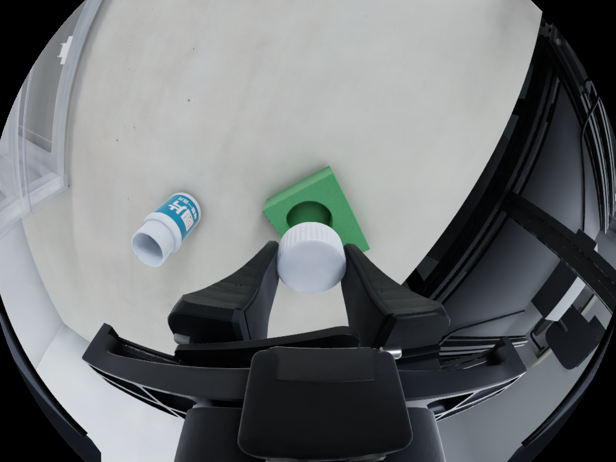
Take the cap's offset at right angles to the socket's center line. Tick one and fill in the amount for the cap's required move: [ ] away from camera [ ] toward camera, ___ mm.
Away from camera, 10.4 mm

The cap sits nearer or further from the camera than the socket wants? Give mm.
Nearer, 10.4 mm.
